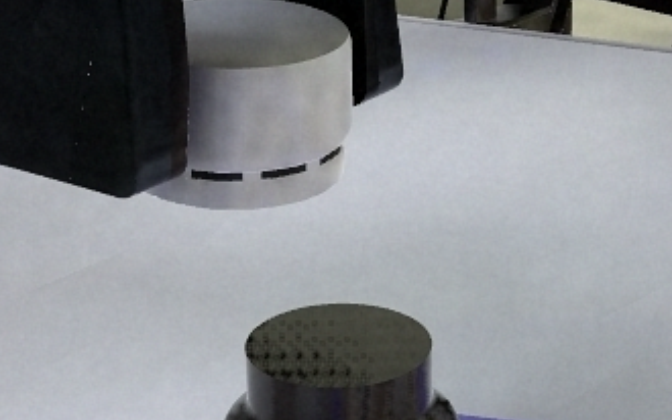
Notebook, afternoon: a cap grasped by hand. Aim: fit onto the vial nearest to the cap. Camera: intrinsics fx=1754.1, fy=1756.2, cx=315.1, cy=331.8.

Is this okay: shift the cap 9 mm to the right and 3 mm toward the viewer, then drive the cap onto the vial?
No. Tilt the cap's top 3° to the left, pivoting on its lower end. Then make that move, and push it straight on.
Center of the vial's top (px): (338, 343)
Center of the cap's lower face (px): (235, 167)
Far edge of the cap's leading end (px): (235, 127)
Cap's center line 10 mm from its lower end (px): (234, 65)
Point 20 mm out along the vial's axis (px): (331, 148)
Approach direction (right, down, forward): [0.04, 0.90, 0.44]
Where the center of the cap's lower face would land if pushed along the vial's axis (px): (244, 331)
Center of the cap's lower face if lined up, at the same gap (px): (332, 175)
